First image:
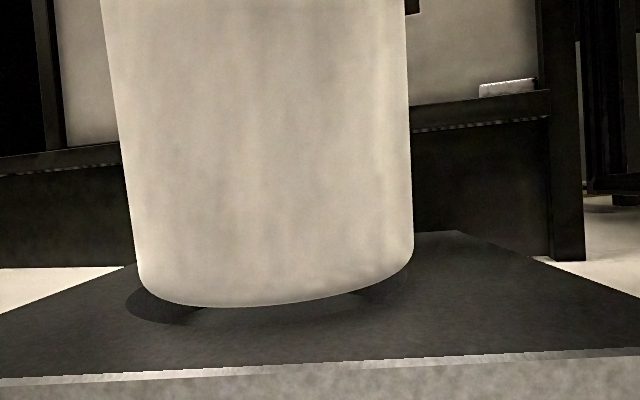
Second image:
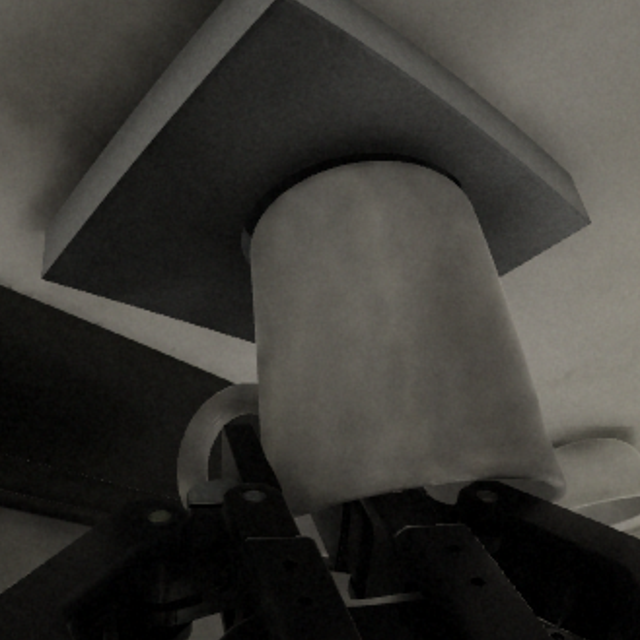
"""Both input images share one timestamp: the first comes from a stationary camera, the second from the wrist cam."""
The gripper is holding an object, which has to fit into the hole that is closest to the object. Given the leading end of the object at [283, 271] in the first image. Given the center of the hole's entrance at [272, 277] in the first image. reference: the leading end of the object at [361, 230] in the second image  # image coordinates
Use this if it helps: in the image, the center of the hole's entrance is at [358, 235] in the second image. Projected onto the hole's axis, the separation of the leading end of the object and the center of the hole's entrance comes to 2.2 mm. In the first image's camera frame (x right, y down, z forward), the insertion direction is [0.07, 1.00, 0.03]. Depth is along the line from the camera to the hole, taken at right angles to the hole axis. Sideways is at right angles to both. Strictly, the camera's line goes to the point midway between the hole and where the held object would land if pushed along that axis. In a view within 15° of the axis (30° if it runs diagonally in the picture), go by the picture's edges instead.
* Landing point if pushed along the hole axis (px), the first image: [283, 280]
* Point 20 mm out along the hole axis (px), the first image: [266, 199]
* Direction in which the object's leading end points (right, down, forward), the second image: [-0.03, -0.91, 0.41]
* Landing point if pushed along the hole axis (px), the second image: [359, 224]
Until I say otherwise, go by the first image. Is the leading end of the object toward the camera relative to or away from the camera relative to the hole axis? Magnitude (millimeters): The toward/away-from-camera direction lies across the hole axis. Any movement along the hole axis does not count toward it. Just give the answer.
Toward, 4 mm
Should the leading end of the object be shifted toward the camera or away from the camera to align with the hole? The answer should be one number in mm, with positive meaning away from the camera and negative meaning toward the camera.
4
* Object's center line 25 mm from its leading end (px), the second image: [378, 307]
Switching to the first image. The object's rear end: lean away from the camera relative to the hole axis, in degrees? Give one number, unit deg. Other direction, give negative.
0
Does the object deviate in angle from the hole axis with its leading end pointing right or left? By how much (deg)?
Right, 1 degree
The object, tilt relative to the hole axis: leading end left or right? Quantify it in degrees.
Right, 1 degree
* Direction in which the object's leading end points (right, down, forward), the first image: [0.09, 1.00, 0.03]
